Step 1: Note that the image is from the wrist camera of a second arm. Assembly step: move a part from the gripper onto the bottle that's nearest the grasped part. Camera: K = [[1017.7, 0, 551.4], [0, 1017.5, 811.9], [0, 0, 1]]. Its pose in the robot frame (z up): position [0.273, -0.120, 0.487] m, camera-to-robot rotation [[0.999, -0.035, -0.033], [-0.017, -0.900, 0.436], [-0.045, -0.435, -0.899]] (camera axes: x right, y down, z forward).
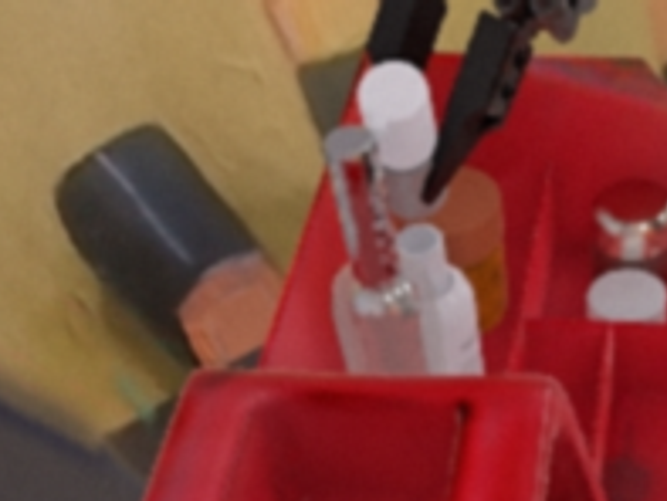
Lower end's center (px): (415, 192)
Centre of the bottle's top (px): (417, 240)
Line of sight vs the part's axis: 41 deg
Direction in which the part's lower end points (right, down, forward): [0.04, 0.16, 0.99]
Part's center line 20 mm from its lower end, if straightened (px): (406, 137)
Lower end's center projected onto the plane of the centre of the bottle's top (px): (424, 244)
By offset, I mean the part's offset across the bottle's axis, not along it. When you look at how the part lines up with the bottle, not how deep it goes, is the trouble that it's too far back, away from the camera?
No
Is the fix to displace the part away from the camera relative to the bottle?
Yes
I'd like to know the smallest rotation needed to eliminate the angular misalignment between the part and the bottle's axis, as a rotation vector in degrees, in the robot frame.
[-17, 0, 0]
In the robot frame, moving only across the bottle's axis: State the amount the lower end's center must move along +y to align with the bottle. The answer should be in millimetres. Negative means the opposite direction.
2.9
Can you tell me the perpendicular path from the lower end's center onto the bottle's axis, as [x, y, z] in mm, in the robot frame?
[-2.7, 2.9, 0.0]
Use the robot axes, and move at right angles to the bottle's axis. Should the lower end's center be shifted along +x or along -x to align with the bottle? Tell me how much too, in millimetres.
2.7 mm -x
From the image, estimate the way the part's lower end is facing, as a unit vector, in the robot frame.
[0.00, 0.29, -0.96]
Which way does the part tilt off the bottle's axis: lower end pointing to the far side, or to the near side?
Far side
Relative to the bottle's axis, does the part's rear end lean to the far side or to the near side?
Near side
